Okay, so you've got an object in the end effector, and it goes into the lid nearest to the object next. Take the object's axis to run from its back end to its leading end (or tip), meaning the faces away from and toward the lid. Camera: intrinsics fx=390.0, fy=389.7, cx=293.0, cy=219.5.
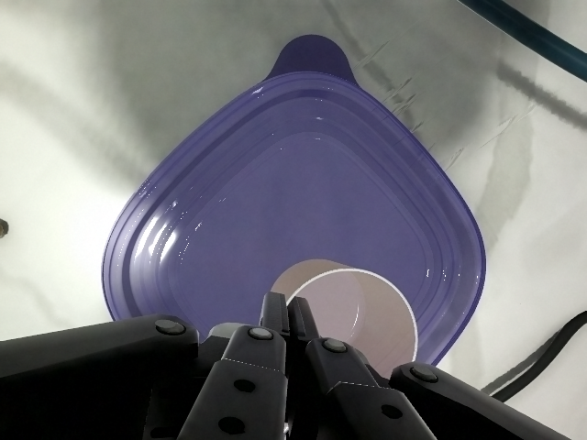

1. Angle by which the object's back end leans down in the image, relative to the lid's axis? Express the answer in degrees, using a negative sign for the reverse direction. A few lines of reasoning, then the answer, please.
Leading end at (315, 308)
30 mm back along its center line: (332, 327)
If it were straight, that would be at (335, 330)
The difference has a component of 3.5 px up in the image
At about 2.7 px/mm, that's 3.5 / 2.7 = 1.3 mm
Its back end leans asin(1.3 / 30) = 2° that way, so its leading end points down in the image
So: -2
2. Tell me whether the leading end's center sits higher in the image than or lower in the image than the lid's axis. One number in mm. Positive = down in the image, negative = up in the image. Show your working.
Leading end at (315, 308), lid at (313, 273)
Gap along the axis ≈ 14.9 mm
Pushed straight in, it lands at (307, 299)
Its miss has a component of 26.0 px down in the image
Scale that way ≈ 2.07 px/mm
Offset = 26.0 / 2.07 = 12.6 mm
So: 12.6
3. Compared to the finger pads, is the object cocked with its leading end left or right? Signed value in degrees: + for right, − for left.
-5
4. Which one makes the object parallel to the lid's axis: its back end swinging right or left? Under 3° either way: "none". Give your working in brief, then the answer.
Leading end at (315, 308)
30 mm back along its center line: (332, 327)
If it were straight, that would be at (335, 330)
The difference has a component of 2.5 px left
At about 2.65 px/mm, that's 2.5 / 2.65 = 0.9 mm
Its back end leans asin(0.9 / 30) = 2° that way, so its leading end points right
So: none
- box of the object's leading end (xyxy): [266, 259, 362, 356]
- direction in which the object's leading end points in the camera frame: [-0.16, -0.01, 0.99]
